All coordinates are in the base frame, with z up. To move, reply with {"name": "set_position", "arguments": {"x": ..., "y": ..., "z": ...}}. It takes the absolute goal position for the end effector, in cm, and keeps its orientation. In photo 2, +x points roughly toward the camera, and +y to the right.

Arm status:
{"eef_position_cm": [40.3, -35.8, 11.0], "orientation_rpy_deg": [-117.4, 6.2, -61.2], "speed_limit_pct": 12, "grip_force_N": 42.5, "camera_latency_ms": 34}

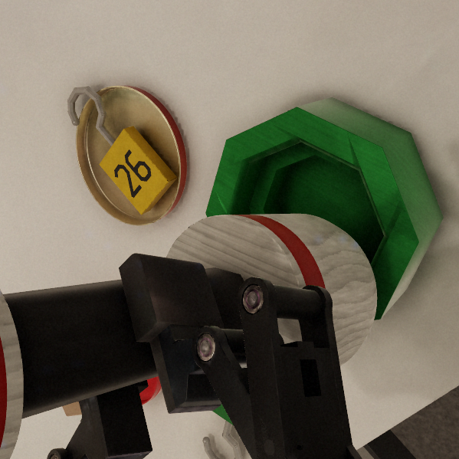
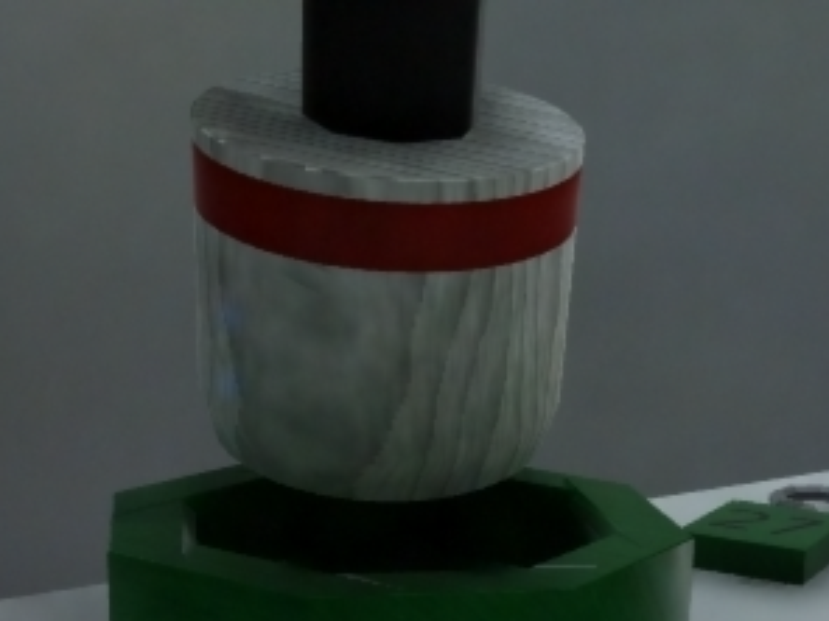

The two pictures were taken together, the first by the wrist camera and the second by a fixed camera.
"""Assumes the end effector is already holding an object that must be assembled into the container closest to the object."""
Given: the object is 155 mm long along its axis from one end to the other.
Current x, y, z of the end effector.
[40.3, -35.8, 11.0]
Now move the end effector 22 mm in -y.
{"name": "set_position", "arguments": {"x": 40.3, "y": -38.0, "z": 11.0}}
